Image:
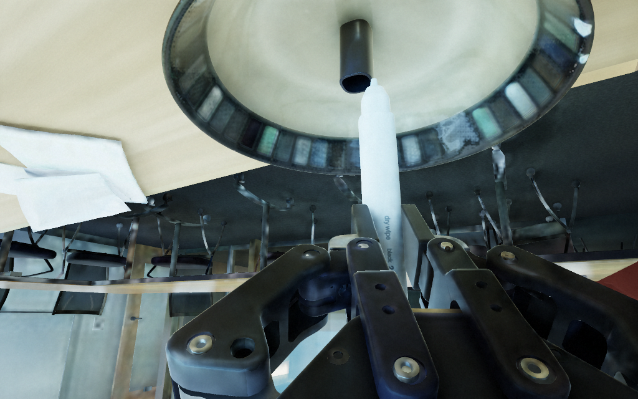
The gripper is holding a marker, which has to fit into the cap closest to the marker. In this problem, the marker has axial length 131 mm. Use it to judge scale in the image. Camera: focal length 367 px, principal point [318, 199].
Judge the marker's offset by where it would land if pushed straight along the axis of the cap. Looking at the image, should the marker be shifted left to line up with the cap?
Yes
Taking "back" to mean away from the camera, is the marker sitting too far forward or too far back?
too far forward
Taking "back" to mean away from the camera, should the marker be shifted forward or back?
back
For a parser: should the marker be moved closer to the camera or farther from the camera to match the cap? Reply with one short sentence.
It should be moved farther from the camera.
